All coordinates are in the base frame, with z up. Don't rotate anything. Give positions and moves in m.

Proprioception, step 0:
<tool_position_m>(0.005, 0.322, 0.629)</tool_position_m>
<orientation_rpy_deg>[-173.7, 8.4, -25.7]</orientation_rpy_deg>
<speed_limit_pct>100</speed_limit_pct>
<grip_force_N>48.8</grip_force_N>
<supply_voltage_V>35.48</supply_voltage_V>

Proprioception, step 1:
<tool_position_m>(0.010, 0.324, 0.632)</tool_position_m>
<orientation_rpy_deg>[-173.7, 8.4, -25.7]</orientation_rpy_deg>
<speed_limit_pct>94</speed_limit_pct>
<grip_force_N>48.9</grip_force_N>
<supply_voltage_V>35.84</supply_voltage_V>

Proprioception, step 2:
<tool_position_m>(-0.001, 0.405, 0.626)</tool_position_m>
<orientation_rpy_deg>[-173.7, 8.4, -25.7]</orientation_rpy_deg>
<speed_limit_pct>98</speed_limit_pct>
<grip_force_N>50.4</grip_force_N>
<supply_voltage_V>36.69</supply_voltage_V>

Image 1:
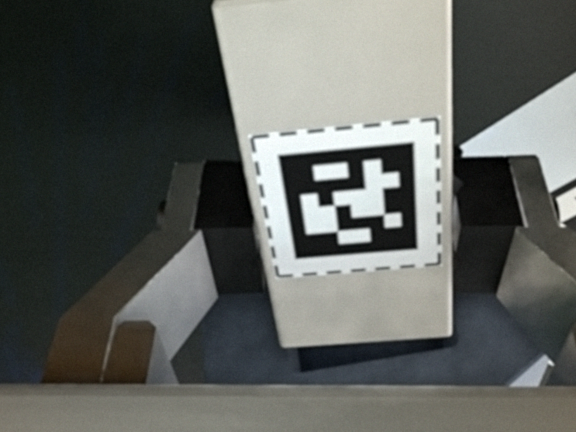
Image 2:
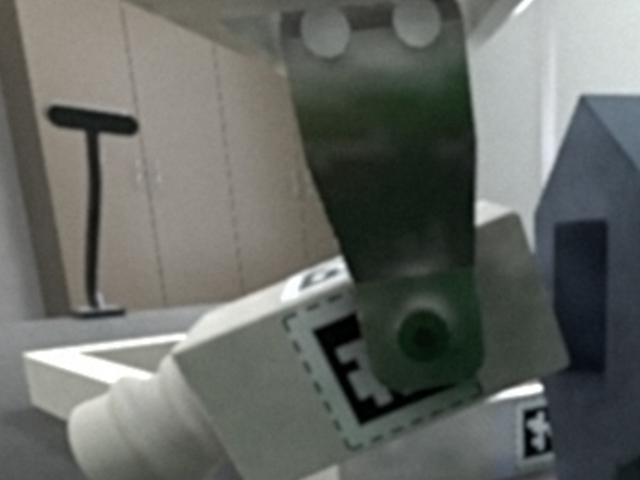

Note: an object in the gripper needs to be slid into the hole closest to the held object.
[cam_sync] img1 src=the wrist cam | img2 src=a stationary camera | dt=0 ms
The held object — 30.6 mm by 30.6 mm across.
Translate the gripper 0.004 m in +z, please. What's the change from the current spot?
(0.000, 0.000, 0.004)
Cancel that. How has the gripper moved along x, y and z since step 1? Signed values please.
(-0.011, 0.081, -0.006)
